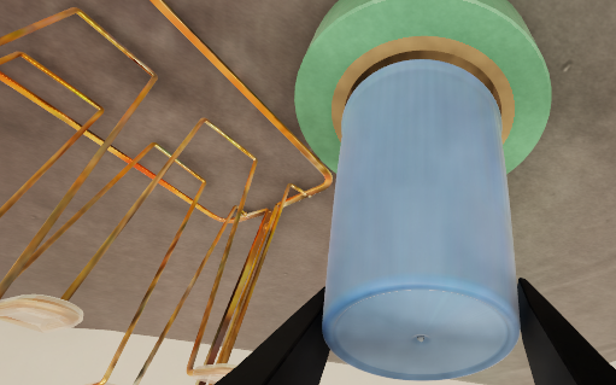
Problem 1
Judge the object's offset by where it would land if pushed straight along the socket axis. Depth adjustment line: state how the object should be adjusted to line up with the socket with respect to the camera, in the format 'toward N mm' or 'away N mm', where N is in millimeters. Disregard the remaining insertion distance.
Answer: away 4 mm

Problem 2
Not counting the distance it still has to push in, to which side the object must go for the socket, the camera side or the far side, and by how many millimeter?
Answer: To the far side, 4 mm.

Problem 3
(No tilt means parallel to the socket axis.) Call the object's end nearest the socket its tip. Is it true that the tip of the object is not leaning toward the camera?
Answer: Yes

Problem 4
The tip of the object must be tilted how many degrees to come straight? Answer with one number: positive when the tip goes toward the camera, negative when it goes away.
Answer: +8°
